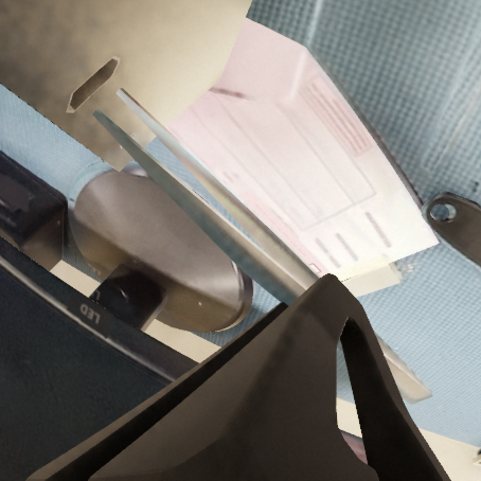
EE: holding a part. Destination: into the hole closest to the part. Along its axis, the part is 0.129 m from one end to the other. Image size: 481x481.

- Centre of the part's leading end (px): (106, 100)
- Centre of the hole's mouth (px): (92, 84)
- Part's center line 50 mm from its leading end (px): (260, 246)
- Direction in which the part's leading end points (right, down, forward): [-0.69, -0.66, -0.29]
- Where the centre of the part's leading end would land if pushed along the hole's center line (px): (92, 85)
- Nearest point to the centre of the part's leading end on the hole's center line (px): (106, 99)

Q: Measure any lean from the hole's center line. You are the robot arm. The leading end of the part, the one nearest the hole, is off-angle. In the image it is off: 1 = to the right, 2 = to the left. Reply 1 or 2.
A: 2

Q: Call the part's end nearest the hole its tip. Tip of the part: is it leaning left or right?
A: Left.

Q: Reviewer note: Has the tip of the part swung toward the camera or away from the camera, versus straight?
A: The tip has swung 3° toward the camera.

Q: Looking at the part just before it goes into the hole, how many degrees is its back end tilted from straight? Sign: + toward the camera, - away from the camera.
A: -3°
